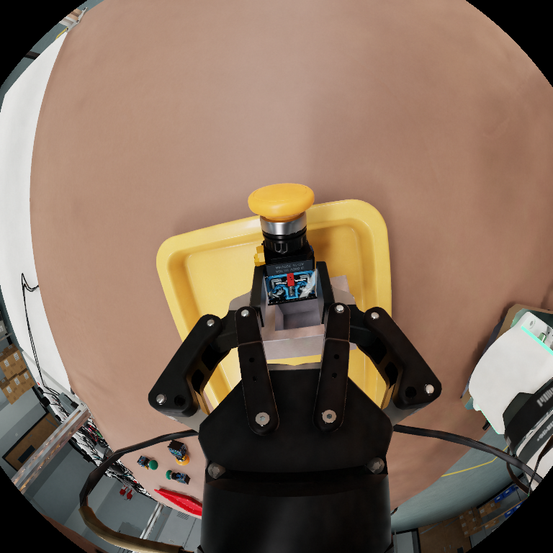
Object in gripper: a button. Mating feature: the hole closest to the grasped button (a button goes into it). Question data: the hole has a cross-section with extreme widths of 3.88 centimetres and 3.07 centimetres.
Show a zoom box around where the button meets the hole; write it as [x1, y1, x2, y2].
[160, 160, 360, 360]
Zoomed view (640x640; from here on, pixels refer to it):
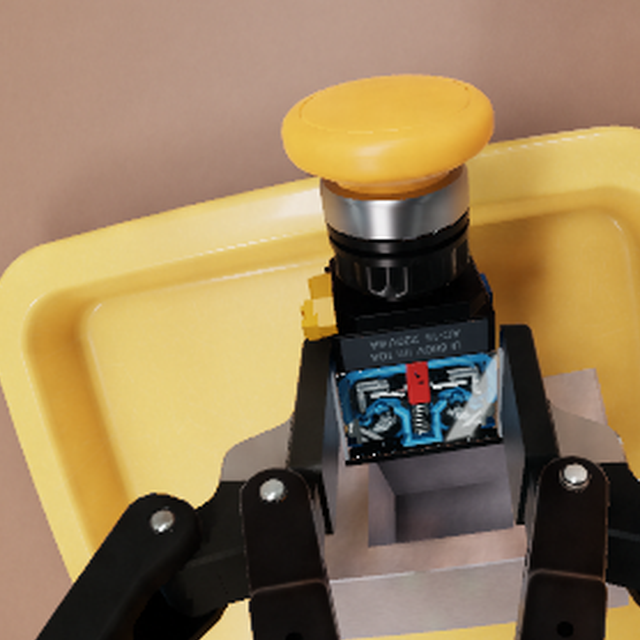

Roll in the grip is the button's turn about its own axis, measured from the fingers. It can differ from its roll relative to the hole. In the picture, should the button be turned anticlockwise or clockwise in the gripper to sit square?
clockwise

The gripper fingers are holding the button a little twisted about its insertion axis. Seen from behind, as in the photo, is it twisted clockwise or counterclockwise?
Counterclockwise

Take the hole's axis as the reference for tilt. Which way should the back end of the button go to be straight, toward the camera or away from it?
Toward the camera, by 8°.

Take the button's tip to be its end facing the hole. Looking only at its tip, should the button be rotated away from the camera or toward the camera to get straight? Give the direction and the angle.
Away from the camera, 8°

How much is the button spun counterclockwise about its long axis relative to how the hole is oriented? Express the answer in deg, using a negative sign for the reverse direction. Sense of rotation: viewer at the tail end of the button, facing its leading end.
8

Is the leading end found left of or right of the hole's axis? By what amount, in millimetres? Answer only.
2.8 mm right

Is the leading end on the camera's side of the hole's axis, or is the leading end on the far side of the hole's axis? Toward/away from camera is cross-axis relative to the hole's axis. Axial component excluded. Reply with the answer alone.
Far side

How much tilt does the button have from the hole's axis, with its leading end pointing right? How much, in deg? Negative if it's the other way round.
-13

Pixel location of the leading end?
(417, 414)

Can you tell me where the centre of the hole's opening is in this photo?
(437, 487)

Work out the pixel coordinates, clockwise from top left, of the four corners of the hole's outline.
(369, 450), (503, 428), (513, 528), (367, 547)

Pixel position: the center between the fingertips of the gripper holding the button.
(417, 360)

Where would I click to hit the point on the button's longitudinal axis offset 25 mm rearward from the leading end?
(408, 330)

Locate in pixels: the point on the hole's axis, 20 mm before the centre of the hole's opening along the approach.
(419, 448)

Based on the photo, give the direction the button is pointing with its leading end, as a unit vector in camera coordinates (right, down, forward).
[0.11, 0.76, 0.64]

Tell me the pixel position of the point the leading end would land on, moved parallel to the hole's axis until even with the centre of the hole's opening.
(443, 476)

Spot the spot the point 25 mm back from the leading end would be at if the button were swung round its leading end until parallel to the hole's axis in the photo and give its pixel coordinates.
(388, 348)

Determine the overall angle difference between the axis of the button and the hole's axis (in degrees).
15
